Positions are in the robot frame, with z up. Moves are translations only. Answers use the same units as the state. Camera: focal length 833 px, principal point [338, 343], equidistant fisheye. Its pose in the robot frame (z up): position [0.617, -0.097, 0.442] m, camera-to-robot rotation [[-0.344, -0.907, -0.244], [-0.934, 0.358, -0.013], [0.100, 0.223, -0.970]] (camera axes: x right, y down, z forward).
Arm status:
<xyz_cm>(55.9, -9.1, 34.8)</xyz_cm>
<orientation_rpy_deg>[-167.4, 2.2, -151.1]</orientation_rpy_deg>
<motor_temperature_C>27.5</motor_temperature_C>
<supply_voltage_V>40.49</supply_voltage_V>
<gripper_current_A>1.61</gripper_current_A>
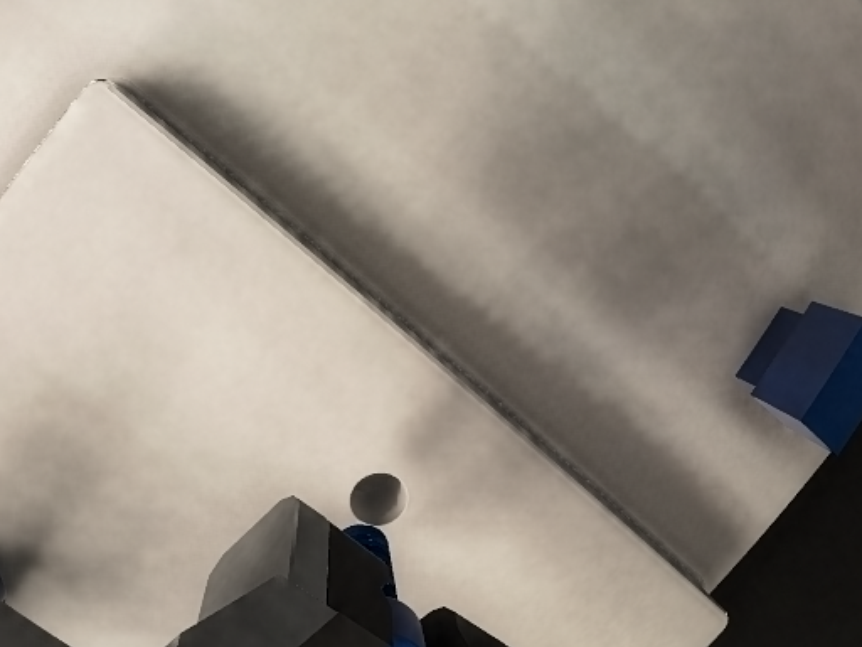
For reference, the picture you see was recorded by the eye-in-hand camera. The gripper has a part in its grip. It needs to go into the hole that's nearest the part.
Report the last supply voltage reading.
40.49 V
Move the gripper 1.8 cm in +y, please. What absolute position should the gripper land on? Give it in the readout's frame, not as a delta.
(55.9, -7.3, 34.8)
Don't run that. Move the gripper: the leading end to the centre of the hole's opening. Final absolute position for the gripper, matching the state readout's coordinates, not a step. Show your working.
Now at (55.9, -9.1, 34.8)
Move by (0.0, -0.5, -1.2)
x: 55.9 + 0.0 = 55.9
y: -9.1 - 0.5 = -9.6
z: 34.8 - 1.2 = 33.6
Final answer: (55.9, -9.6, 33.6)
